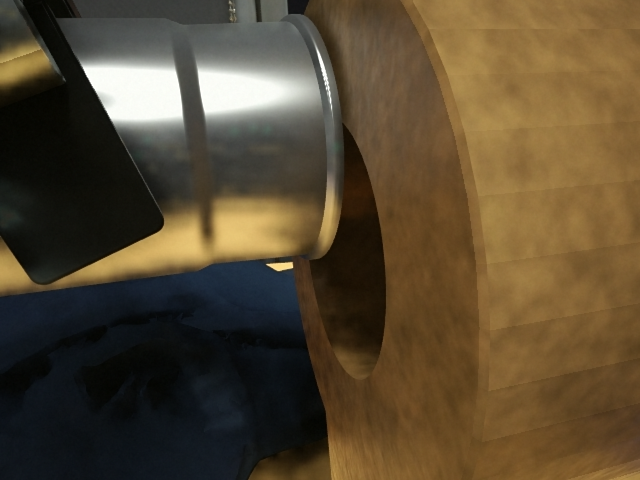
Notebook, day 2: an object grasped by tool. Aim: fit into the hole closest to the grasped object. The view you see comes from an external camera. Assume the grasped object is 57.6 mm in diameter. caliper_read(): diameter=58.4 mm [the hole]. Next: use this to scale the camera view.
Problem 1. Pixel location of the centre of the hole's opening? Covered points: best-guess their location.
(335,248)
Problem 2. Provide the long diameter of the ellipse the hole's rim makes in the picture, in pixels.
265 px
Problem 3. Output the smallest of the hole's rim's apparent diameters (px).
75 px
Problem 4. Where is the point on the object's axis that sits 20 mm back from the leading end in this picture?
(217,149)
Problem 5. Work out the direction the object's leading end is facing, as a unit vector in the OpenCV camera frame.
[0.94, -0.13, 0.31]
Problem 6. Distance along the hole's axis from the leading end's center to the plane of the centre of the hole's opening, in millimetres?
3.3 mm
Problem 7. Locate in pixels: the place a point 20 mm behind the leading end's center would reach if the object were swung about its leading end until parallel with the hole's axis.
(217,148)
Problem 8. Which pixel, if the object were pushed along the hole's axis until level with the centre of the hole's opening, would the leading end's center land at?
(312,142)
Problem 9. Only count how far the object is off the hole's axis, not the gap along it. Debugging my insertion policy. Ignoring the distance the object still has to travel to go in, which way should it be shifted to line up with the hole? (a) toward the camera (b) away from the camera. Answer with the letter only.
a
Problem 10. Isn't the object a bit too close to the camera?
No
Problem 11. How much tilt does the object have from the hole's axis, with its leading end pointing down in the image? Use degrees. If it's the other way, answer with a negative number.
-1
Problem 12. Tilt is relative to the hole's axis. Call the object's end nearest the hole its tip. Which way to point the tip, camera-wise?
Toward the camera.
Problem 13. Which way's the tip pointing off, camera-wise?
Away from the camera.
